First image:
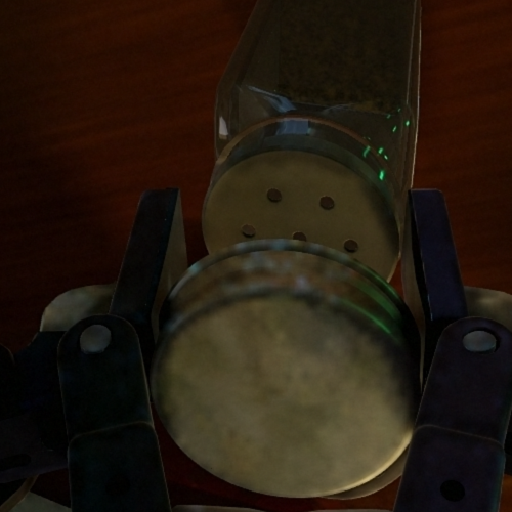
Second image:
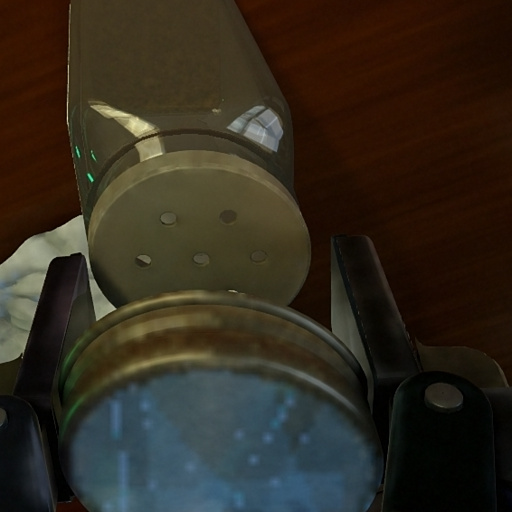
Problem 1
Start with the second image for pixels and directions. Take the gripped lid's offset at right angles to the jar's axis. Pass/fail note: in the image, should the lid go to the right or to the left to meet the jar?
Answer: To the right

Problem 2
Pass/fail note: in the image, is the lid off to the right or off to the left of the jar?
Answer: Off to the left

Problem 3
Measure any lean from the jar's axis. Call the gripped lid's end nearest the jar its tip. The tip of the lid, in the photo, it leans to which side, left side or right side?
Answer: right
